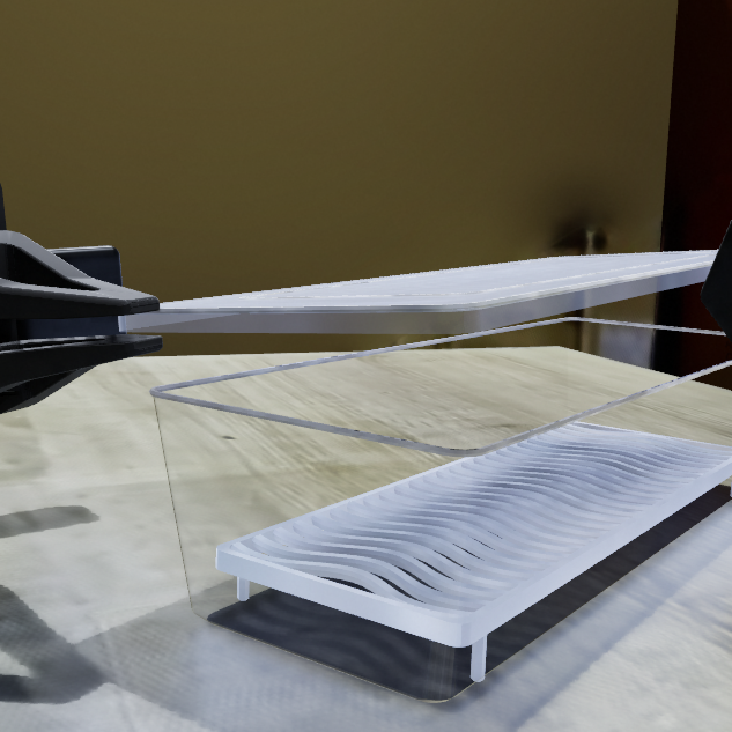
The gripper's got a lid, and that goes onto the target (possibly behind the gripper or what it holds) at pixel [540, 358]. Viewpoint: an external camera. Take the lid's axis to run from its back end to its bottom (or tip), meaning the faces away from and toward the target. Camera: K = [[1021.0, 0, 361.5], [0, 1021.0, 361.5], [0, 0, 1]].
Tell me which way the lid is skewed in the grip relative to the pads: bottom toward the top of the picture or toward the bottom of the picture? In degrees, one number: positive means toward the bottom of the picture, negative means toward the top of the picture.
90
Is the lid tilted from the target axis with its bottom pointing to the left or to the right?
Right
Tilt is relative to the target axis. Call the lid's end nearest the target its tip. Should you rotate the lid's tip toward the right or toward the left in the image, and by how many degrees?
Toward the left, 6°
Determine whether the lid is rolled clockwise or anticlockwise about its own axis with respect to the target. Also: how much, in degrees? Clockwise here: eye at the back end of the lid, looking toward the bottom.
Anticlockwise, 1 degree
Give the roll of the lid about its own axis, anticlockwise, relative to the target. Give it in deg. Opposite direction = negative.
1
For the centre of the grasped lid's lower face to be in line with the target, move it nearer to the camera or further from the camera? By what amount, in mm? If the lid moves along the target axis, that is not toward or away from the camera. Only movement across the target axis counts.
Unclear from this view: probably between 6.0 mm nearer and 7.0 mm further. A closer look or another angle would help.
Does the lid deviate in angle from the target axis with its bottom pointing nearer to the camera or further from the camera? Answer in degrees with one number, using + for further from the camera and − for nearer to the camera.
-1
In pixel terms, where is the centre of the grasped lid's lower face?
x=532, y=288
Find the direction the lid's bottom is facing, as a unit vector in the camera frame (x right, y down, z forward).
[0.06, 0.99, 0.12]
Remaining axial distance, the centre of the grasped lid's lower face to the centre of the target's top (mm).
24.6 mm
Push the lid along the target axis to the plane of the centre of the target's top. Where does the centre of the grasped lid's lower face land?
x=528, y=357
